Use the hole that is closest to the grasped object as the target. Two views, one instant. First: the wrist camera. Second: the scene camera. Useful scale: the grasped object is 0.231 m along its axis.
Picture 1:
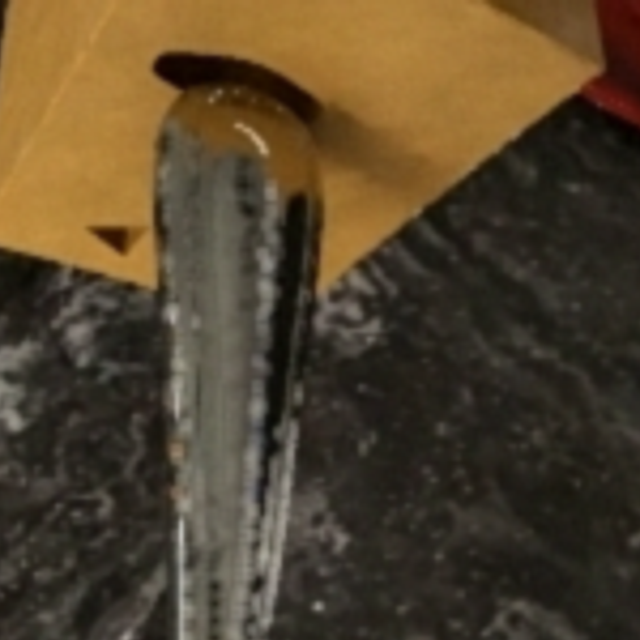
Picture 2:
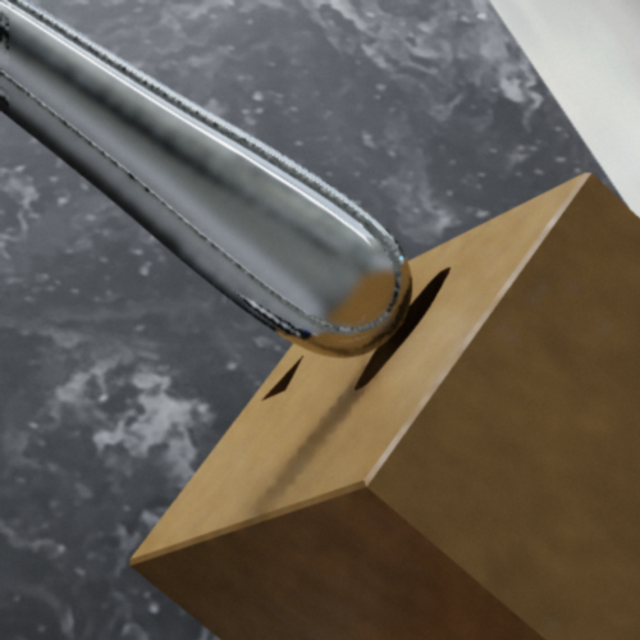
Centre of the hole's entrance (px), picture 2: (402,328)
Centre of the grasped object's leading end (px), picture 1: (240,90)
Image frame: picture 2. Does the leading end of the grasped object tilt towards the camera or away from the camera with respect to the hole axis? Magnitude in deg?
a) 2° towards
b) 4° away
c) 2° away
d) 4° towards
d
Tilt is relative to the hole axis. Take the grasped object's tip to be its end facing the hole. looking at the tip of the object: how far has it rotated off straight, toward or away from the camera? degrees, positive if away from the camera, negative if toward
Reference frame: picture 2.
-4°
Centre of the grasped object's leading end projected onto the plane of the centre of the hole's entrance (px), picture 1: (240,87)
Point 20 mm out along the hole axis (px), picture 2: (293,231)
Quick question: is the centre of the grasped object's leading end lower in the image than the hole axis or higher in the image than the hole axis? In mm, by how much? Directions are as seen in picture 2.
0.0 mm
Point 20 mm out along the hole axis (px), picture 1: (235,198)
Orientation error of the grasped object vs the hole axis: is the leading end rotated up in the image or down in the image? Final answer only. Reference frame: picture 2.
Up
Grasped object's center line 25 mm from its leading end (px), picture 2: (248,219)
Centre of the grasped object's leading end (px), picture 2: (399,325)
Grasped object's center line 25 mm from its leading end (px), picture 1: (238,245)
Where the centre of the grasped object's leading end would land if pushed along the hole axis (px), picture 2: (403,328)
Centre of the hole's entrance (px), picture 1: (239,87)
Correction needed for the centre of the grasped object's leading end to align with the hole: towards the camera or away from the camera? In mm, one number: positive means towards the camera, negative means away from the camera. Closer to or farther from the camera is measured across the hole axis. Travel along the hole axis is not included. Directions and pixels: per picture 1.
-0.1
